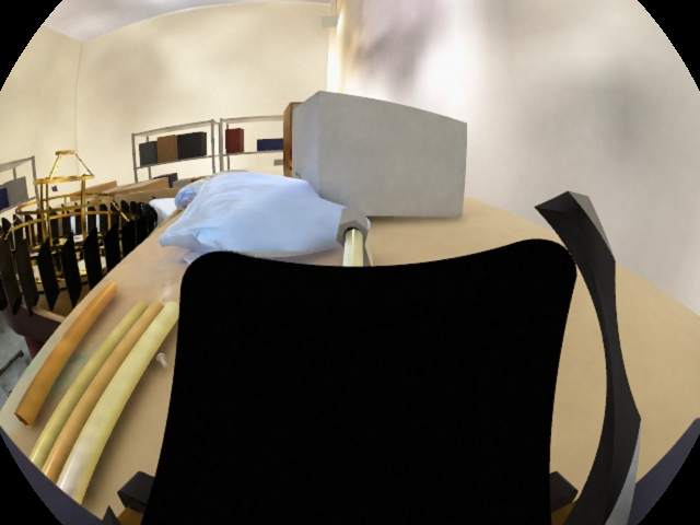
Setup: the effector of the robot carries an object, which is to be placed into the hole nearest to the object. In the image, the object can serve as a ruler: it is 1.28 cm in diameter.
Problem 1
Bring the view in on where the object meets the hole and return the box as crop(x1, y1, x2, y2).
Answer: crop(300, 170, 410, 280)
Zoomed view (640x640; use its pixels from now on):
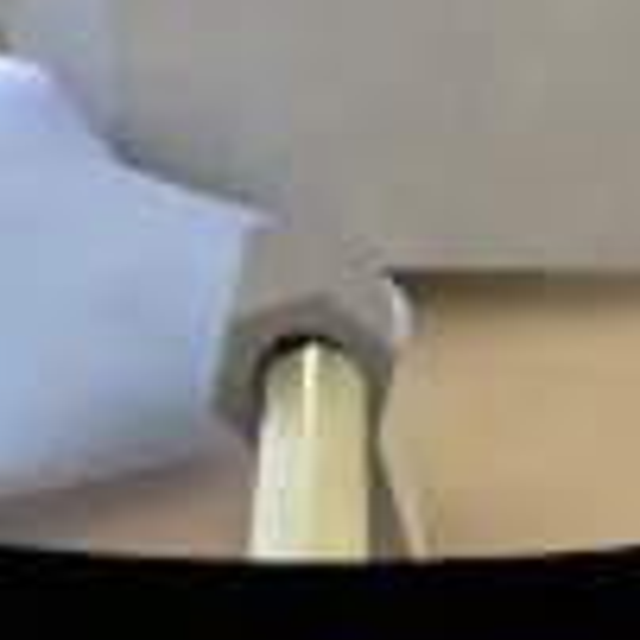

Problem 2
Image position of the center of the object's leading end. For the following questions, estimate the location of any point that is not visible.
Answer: (315, 390)

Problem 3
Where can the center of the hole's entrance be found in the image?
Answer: (303, 384)

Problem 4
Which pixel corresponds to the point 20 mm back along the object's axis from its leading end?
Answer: (312, 468)

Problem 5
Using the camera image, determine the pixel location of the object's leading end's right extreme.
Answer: (364, 392)

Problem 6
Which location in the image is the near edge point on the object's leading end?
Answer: (316, 347)

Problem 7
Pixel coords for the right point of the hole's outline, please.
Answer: (357, 385)

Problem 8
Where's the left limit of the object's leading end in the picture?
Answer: (266, 389)

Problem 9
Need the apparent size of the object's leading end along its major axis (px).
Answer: 97 px

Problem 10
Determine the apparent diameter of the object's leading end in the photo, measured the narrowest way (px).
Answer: 85 px

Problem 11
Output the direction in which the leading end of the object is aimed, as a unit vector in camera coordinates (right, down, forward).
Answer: [0.03, -0.55, 0.83]

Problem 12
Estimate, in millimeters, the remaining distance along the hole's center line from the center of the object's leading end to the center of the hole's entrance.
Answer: Unclear from this far: probably 0 to 8 mm. A closer look would help.

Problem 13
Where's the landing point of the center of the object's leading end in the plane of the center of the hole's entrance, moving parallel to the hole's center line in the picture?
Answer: (315, 385)

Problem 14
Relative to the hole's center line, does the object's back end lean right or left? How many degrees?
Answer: left, 0.6 degrees

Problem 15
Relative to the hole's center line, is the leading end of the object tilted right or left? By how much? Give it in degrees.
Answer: right, 0.6 degrees

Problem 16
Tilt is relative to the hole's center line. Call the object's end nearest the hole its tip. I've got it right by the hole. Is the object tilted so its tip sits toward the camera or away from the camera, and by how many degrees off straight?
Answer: Tip toward the camera, 9.1°
